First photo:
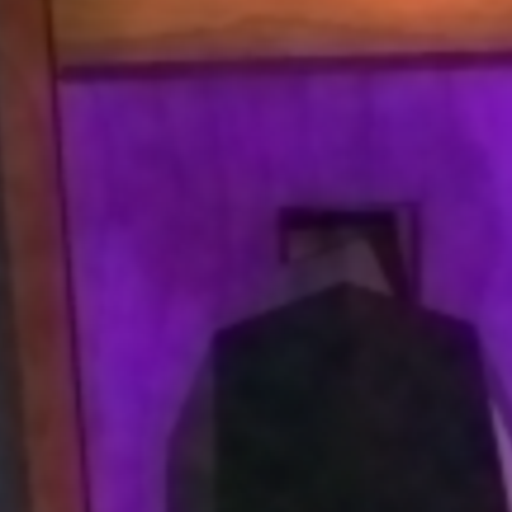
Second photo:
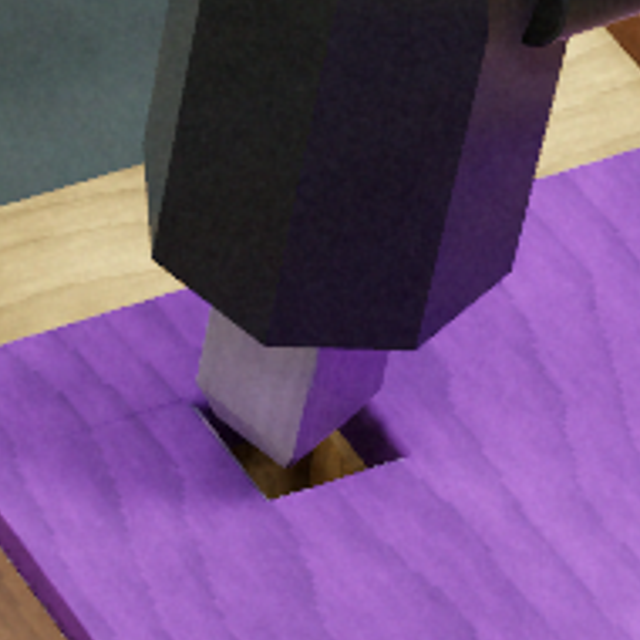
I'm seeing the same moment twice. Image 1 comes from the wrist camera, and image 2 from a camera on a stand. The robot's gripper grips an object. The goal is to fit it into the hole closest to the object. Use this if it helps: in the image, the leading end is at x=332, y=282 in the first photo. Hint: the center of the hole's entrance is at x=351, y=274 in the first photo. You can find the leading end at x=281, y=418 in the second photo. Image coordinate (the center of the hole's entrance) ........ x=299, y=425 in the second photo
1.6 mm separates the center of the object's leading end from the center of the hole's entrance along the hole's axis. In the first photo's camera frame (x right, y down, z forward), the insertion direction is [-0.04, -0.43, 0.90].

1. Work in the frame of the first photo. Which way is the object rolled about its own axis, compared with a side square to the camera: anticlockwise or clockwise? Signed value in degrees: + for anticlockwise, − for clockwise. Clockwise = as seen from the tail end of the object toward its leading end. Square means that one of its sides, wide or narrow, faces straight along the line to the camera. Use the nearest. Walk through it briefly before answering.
Across its leading end, its midline runs from x=289, y=299 to x=375, y=265
Square to the camera, that would run from x=286, y=286 to x=379, y=278
So it's rolled about 19° anticlockwise
=> 19
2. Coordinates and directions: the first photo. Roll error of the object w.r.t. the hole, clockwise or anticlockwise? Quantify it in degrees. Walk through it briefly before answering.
Across its leading end, its midline runs from x=289, y=299 to x=375, y=265
Matched to the hole, that would run from x=285, y=284 to x=379, y=281
So it's rolled about 22° anticlockwise
=> 22° anticlockwise
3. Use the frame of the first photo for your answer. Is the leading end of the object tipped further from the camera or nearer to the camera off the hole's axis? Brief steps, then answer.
Leading end at x=332, y=282
30 mm back along its center line: x=349, y=476
If it were straight, that would be at x=347, y=409
The difference has a component of 69.7 px further from the camera
At about 12.03 px/mm, that's 69.7 / 12.03 = 5.8 mm
Its tail end leans asin(5.8 / 30) = 11° that way, so its leading end points nearer to the camera
=> nearer
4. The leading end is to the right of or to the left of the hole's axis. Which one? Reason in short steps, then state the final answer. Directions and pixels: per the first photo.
Leading end at x=332, y=282, hole at x=351, y=274
Gap along the axis ≈ 1.6 mm
Pushed straight in, it lands at x=331, y=277
Its miss has a component of 19.6 px to the left
Scale that way ≈ 11.41 px/mm
Offset = 19.6 / 11.41 = 1.7 mm
=> left
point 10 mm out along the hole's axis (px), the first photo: x=356, y=311
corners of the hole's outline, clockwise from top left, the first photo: x=282, y=212, x=417, y=207, x=418, y=334, x=286, y=338
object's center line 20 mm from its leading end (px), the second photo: x=318, y=246
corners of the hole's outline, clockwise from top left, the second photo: x=193, y=400, x=332, y=357, x=406, y=451, x=266, y=495
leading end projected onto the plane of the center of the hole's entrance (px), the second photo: x=280, y=433
